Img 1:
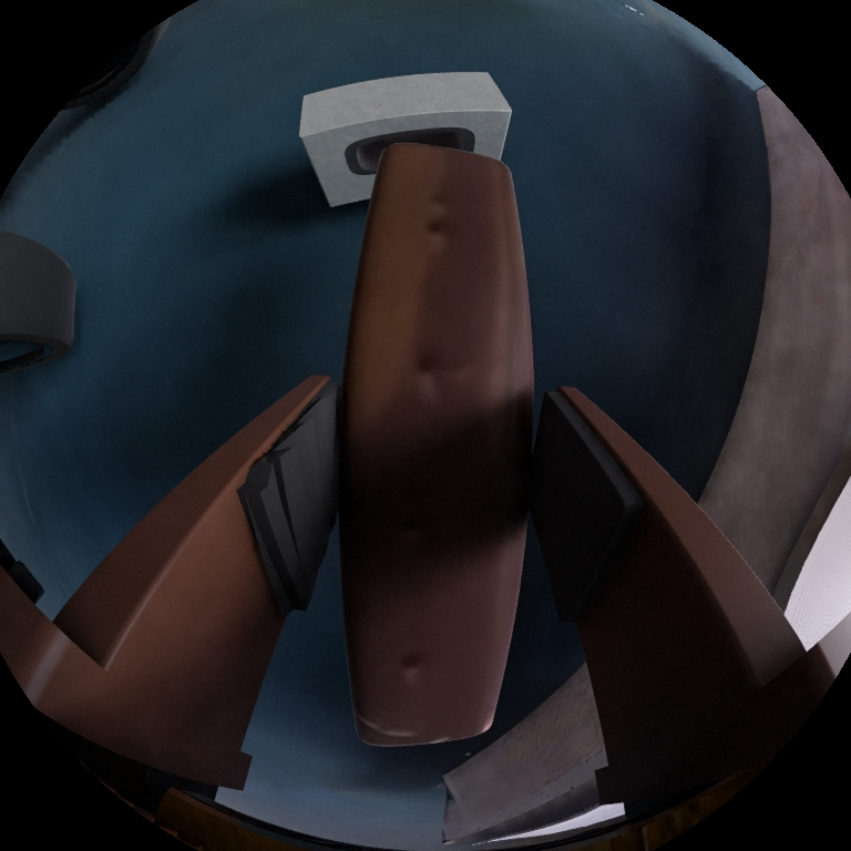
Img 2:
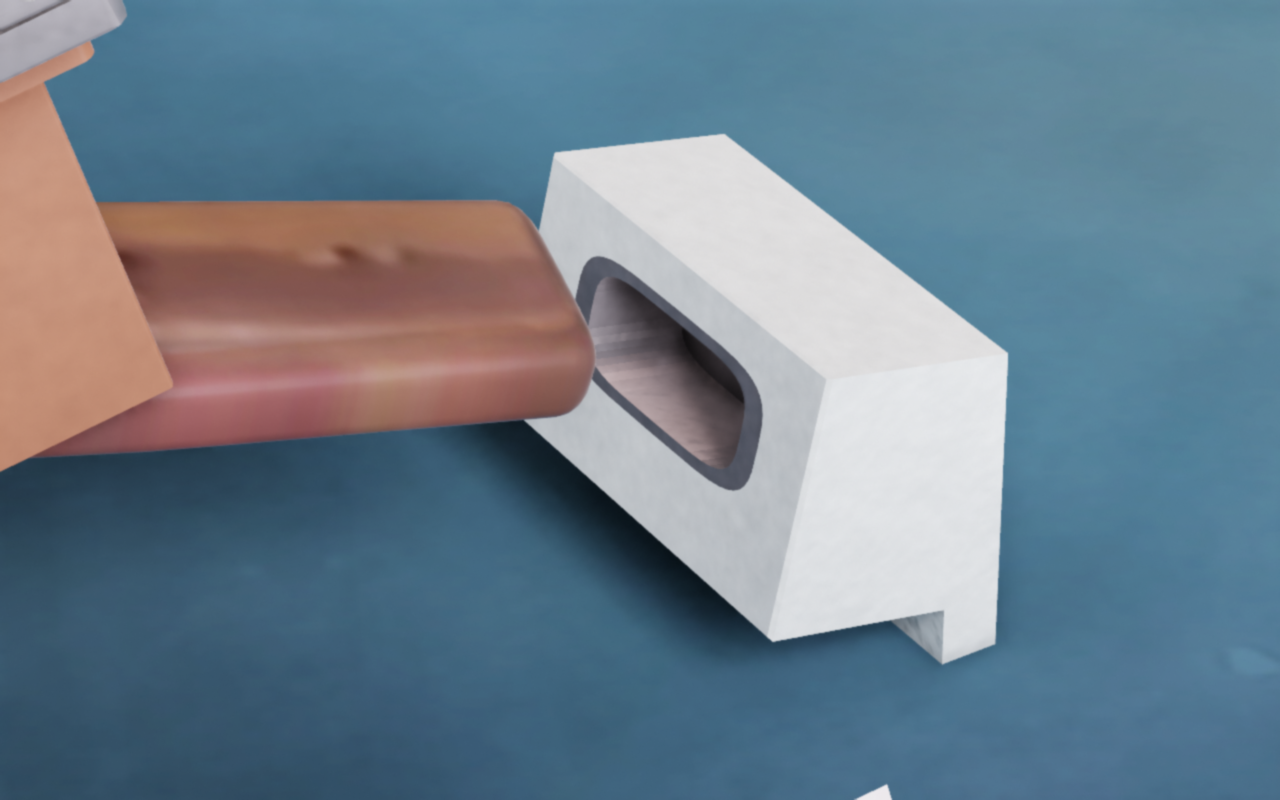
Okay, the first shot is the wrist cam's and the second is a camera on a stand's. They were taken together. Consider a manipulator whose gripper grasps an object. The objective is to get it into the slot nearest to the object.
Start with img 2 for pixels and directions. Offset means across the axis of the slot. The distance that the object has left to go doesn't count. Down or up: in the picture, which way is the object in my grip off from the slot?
up
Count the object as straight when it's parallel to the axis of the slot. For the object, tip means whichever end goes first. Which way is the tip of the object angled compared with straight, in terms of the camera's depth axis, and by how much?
Toward the camera, 10°
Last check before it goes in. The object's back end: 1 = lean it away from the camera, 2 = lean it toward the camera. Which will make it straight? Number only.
2
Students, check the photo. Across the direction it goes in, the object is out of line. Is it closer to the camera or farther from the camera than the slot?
Closer
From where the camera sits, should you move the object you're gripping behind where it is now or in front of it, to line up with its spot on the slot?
Behind
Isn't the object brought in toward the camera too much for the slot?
Yes
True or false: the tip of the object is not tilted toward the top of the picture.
True
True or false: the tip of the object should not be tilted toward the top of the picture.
False
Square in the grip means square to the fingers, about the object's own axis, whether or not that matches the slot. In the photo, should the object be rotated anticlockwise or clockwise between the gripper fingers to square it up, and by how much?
It should be rotated 12° anticlockwise between the fingers.
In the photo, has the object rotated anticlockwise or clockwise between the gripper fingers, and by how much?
It has rotated 12° clockwise between the fingers.
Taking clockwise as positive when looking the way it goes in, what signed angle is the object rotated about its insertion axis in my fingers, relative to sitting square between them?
12°
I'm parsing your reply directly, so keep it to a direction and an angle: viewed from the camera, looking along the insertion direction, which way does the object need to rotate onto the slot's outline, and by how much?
counterclockwise 11°
